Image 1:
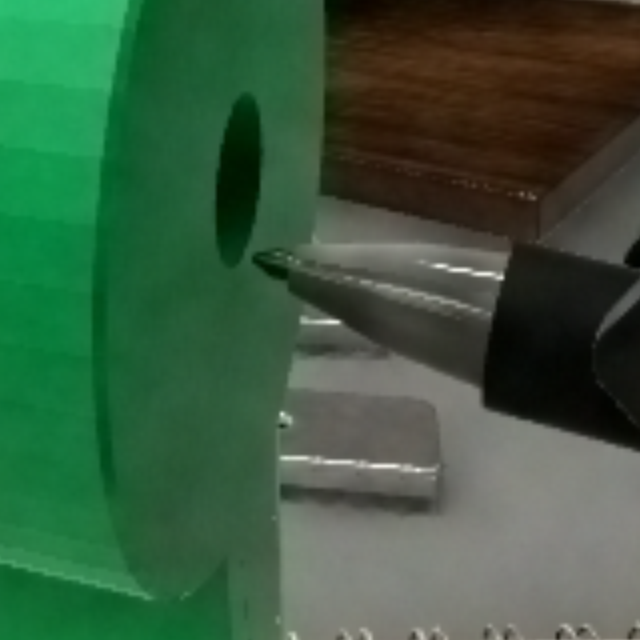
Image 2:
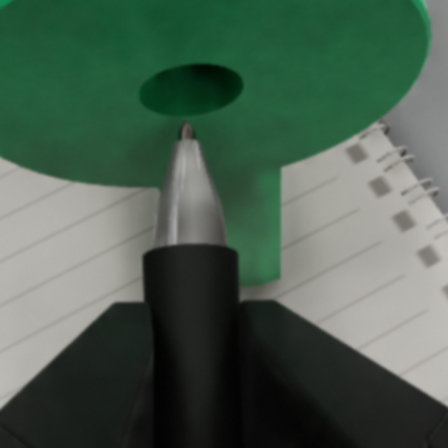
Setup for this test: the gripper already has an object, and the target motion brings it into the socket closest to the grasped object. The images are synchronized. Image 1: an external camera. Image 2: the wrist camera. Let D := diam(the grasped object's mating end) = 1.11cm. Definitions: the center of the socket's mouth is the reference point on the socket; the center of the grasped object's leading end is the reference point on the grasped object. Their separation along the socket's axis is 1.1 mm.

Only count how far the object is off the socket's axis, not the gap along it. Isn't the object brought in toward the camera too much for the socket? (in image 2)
No
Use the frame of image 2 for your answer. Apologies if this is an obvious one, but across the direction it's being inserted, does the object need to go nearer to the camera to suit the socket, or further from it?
nearer
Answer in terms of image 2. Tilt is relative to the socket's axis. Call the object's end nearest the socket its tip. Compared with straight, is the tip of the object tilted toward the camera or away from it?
The tip is tilted 5° toward the camera.
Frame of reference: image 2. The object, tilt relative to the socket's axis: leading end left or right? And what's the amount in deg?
5 degrees right
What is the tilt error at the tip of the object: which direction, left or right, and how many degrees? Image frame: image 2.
Right, 5°
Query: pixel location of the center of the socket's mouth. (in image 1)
[239, 180]
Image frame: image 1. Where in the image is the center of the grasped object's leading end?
[253, 257]
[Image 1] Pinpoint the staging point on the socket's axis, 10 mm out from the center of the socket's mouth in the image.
[387, 198]
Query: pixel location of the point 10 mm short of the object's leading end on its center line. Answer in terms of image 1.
[397, 295]
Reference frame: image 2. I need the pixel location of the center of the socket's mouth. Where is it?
[191, 91]
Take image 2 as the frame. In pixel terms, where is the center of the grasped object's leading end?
[186, 121]
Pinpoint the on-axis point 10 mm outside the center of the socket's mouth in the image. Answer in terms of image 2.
[201, 169]
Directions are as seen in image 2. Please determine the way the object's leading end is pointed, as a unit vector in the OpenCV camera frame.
[-0.03, -0.95, 0.31]
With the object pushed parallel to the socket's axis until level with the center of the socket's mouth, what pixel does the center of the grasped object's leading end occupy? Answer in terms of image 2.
[185, 113]
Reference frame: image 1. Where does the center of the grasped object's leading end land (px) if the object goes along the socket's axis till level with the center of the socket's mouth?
[238, 255]
